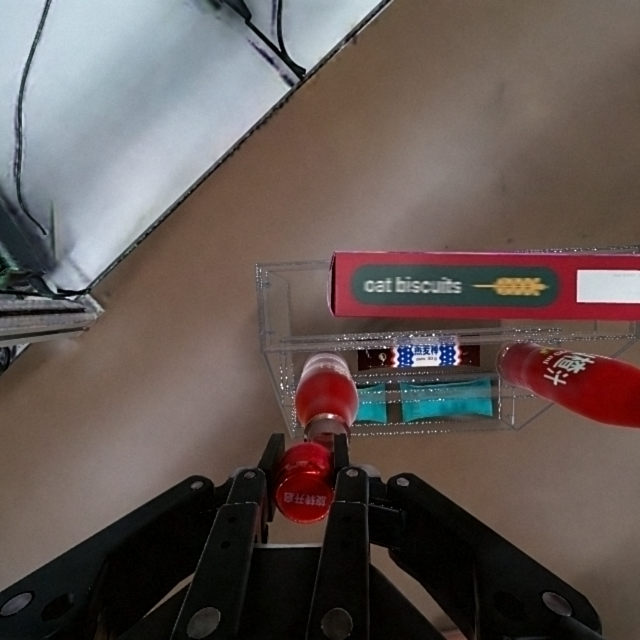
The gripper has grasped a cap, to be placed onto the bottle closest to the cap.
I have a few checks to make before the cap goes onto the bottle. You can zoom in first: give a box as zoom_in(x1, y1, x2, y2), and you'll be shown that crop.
zoom_in(210, 360, 370, 520)
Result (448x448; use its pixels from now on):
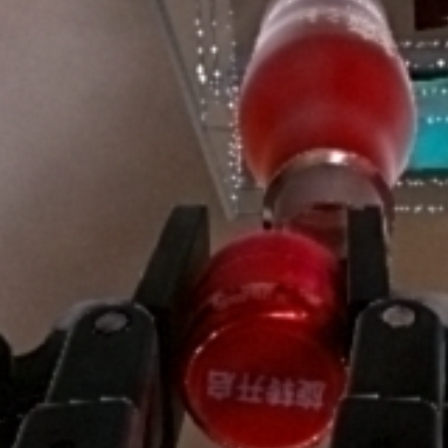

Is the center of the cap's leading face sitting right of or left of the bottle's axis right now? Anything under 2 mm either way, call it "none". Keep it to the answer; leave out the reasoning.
left

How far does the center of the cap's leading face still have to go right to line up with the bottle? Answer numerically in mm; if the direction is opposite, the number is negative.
10.0

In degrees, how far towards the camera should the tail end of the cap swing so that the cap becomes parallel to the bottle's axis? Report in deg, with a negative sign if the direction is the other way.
6
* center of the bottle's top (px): (329, 259)
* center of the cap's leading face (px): (273, 302)
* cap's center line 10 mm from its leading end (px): (270, 344)
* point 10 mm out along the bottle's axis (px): (329, 289)
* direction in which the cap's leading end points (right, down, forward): [0.01, -0.17, 0.99]
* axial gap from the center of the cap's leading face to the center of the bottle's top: 14.6 mm
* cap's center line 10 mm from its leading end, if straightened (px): (269, 338)
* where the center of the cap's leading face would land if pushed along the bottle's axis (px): (277, 257)
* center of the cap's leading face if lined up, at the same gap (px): (330, 304)
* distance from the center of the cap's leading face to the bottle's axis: 10.0 mm
